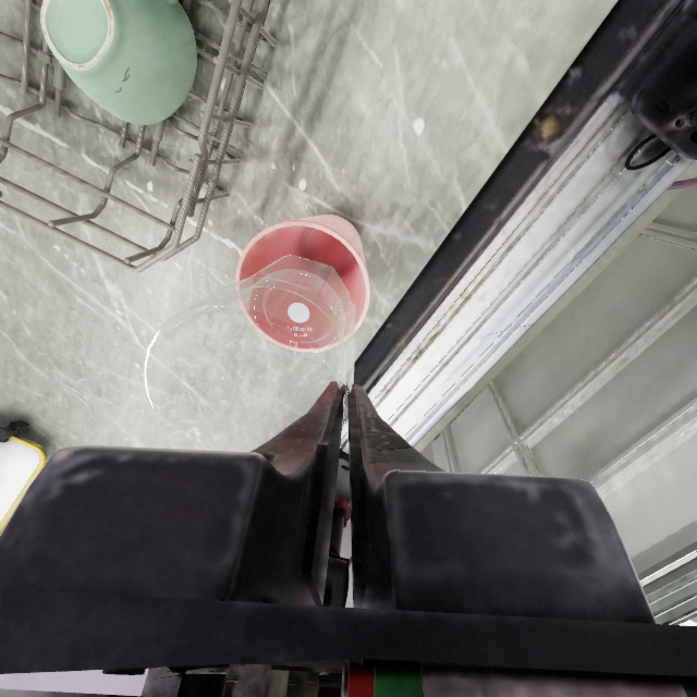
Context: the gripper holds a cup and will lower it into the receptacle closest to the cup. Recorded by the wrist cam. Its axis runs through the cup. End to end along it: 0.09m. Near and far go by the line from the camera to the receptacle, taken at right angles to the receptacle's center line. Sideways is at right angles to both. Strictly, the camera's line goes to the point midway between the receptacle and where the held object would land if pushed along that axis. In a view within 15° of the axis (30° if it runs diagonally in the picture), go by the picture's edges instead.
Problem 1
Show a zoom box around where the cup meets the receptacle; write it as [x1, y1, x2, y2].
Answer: [180, 170, 450, 440]
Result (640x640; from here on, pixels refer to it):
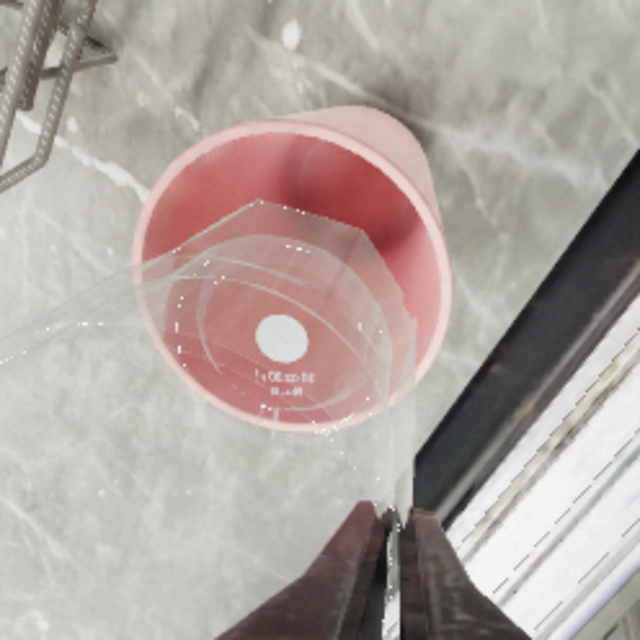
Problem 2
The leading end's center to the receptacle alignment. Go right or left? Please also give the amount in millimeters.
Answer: Left, 5 mm
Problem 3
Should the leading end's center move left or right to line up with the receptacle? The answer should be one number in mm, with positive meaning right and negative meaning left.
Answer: -5
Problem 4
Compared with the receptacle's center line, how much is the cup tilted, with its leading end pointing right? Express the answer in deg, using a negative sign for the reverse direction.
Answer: 0
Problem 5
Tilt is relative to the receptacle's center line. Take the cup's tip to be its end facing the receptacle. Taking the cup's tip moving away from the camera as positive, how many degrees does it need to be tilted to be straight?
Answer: 4°
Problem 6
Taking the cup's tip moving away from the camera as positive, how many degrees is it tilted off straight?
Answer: -4°
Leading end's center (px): (288, 328)
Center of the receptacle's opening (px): (290, 290)
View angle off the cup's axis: 29°
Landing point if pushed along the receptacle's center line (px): (304, 300)
